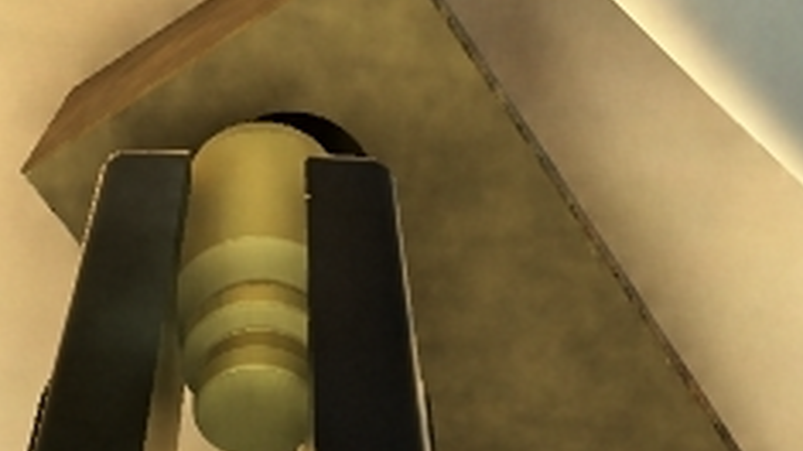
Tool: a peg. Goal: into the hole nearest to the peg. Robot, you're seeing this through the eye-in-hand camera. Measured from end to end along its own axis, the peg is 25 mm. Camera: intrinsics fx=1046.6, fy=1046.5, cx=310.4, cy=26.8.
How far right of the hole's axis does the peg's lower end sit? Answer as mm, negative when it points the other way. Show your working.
Leading end at [263, 184], hole at [291, 193]
Gap along the axis ≈ 3.1 mm
Pushed straight in, it lands at [264, 169]
Its miss has a component of 28.5 px left
Scale that way ≈ 11.22 px/mm
Offset = 28.5 / 11.22 = 2.5 mm
Answer: -2.5

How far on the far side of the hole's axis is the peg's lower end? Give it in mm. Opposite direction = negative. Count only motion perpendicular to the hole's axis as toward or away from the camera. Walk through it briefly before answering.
Leading end at [263, 184], hole at [291, 193]
Gap along the axis ≈ 3.1 mm
Pushed straight in, it lands at [264, 169]
Its miss has a component of 22.8 px towards the camera
Scale that way ≈ 10.32 px/mm
Offset = 22.8 / 10.32 = 2.2 mm
Answer: -2.2

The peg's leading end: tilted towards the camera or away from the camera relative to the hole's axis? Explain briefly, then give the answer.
If it were straight, the peg would be seen about 25° from end-on
It's seen about 35° from end-on
Its rear end leans 35 - 25 = 10° away from the camera, so its leading end points towards the camera
Answer: towards
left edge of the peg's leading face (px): [184, 181]
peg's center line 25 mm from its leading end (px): [251, 409]
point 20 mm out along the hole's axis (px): [289, 314]
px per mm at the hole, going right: 11.2
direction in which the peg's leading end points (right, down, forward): [-0.01, -0.45, 0.89]
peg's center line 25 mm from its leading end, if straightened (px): [249, 351]
